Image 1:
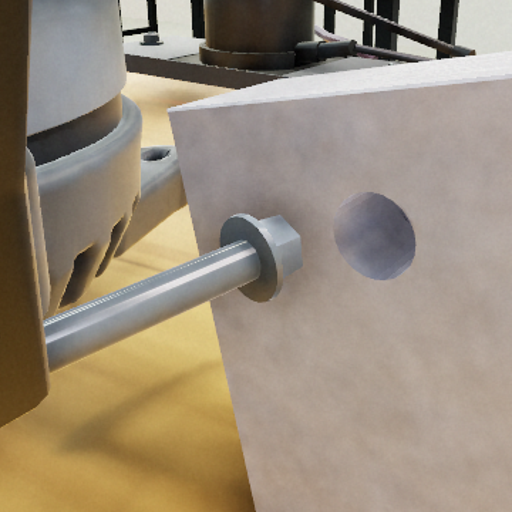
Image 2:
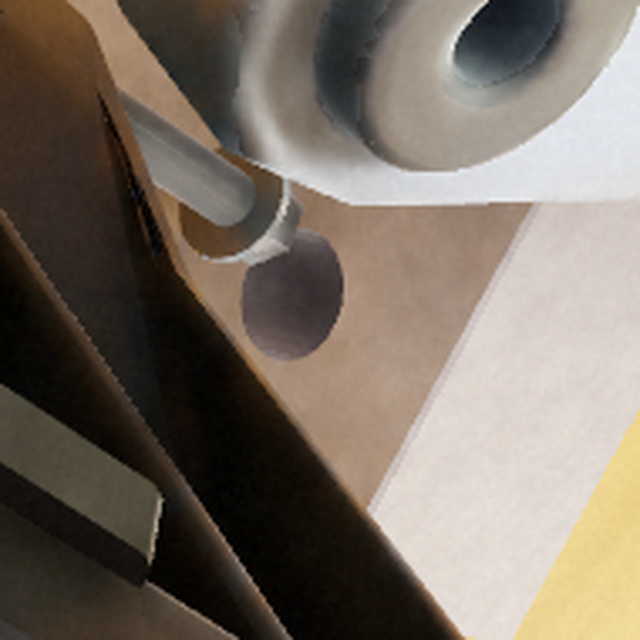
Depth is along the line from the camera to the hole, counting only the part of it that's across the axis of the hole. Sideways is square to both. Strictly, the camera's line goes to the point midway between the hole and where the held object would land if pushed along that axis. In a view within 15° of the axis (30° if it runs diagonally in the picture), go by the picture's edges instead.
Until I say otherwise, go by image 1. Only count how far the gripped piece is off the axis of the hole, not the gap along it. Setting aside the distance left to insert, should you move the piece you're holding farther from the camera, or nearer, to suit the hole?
Nearer
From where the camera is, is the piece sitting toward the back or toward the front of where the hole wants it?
back
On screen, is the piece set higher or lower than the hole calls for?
higher
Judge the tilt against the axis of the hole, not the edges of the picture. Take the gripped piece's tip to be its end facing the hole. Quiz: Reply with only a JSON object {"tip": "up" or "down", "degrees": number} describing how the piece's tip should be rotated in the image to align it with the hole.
{"tip": "up", "degrees": 6.0}
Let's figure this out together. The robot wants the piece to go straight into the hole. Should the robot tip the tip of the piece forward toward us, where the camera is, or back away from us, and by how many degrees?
Back away from us, 10.9 degrees.
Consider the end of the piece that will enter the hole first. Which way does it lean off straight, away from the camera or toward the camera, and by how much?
Toward the camera, 10.9°
